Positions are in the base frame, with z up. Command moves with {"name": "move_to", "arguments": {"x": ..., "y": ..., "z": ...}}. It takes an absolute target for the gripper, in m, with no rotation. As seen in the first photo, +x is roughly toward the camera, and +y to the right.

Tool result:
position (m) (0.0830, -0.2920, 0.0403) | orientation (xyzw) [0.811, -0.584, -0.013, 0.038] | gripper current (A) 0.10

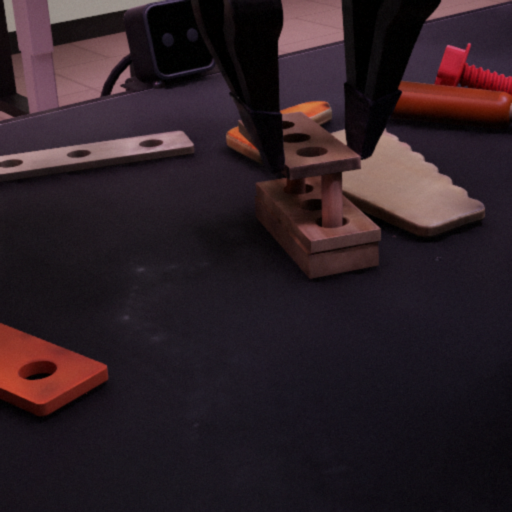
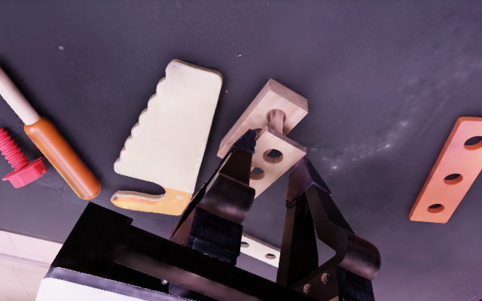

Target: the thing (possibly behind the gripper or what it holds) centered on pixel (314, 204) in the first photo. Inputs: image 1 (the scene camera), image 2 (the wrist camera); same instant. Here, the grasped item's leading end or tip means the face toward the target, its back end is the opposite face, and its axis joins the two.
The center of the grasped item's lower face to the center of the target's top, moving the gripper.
{"name": "move_to", "arguments": {"x": 0.0895, "y": -0.2857, "z": 0.0186}}

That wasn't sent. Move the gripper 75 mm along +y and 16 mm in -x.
{"name": "move_to", "arguments": {"x": 0.0670, "y": -0.2170, "z": 0.0403}}
